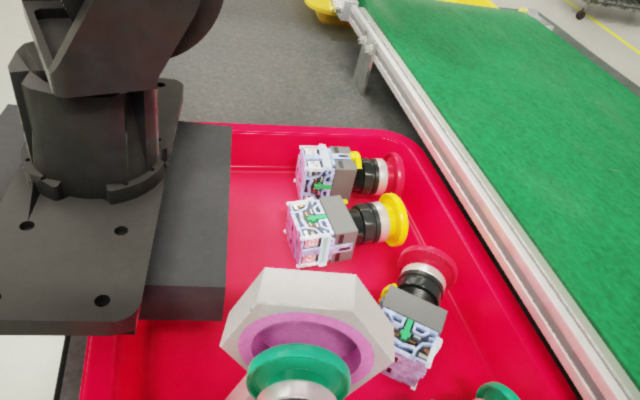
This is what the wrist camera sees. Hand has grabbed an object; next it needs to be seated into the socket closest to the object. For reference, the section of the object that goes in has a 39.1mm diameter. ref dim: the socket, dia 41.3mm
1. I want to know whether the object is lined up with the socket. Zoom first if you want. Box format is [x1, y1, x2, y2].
[170, 160, 410, 400]
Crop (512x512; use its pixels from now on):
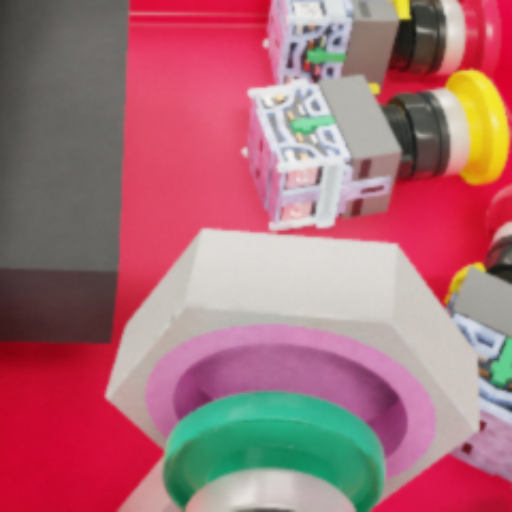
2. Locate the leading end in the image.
(275,443)
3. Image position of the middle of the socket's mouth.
(289,415)
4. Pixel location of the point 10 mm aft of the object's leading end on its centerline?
(272,494)
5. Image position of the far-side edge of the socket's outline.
(280,476)
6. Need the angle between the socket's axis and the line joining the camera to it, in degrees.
58°
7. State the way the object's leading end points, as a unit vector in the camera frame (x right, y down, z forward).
[0.02, -0.62, 0.79]
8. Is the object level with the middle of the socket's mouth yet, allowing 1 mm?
yes
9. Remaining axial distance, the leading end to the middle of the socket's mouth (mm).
1 mm
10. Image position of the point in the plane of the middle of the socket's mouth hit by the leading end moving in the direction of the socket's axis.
(276,438)
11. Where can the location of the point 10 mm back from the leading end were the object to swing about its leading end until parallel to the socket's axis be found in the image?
(268,495)
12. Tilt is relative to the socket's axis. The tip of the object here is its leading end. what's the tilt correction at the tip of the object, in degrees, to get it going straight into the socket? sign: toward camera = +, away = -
+2°
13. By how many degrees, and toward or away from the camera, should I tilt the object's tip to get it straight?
2 degrees, toward the camera.
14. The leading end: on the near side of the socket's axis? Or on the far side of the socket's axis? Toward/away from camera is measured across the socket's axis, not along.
far side
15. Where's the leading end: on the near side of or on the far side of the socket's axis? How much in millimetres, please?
far side, 8 mm
